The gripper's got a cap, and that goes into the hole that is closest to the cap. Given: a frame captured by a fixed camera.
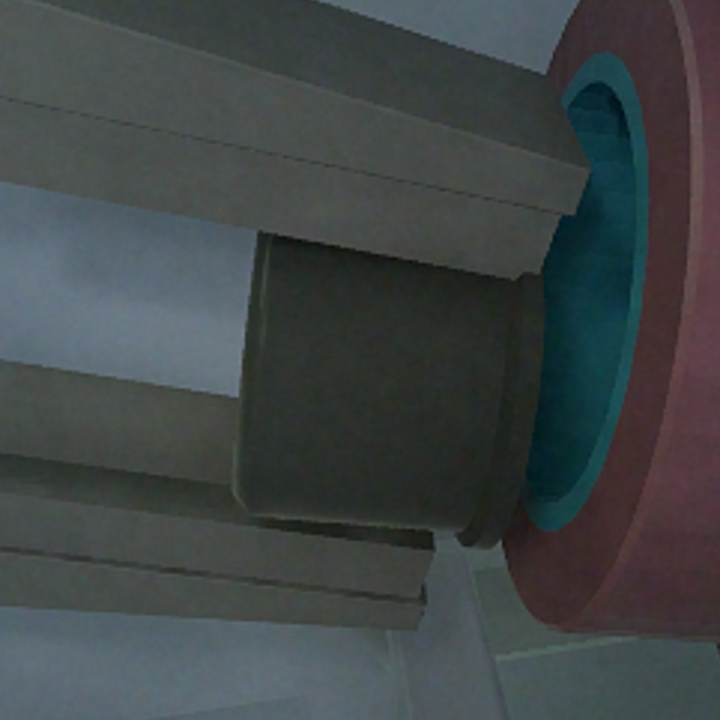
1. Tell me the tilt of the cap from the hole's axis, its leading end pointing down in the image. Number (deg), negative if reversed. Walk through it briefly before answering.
Leading end at (497, 366)
20 mm back along its center line: (308, 348)
If it were straight, that would be at (308, 346)
The difference has a component of 1.2 px down in the image
At about 9.68 px/mm, that's 1.2 / 9.68 = 0.1 mm
Its tail end leans asin(0.1 / 20) = 0° that way
So: 0
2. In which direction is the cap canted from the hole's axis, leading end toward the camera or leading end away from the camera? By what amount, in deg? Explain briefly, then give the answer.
If it were straight, the cap would be seen about 78° from end-on
It's seen about 78° from end-on
Its tail end leans 78 - 78 = 0°
So: 0°
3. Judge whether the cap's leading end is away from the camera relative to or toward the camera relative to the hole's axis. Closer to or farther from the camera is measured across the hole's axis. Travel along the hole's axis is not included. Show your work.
Leading end at (497, 366), hole at (562, 292)
Gap along the axis ≈ 4.7 mm
Pushed straight in, it lands at (540, 371)
Its miss has a component of 13.4 px away from the camera
Scale that way ≈ 2.46 px/mm
Offset = 13.4 / 2.46 = 5.4 mm
So: away
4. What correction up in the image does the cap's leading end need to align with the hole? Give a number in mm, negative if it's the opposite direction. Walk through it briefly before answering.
Leading end at (497, 366), hole at (562, 292)
Gap along the axis ≈ 4.7 mm
Pushed straight in, it lands at (540, 371)
Its miss has a component of 81.3 px down in the image
Scale that way ≈ 9.61 px/mm
Offset = 81.3 / 9.61 = 8.5 mm
So: 8.5
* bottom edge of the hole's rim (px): (539, 499)
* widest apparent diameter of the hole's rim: 422 px
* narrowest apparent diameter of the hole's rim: 113 px
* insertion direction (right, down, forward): [0.98, 0.11, 0.14]
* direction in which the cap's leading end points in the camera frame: [0.99, 0.10, 0.13]
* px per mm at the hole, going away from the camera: 2.6
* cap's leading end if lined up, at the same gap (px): (517, 286)
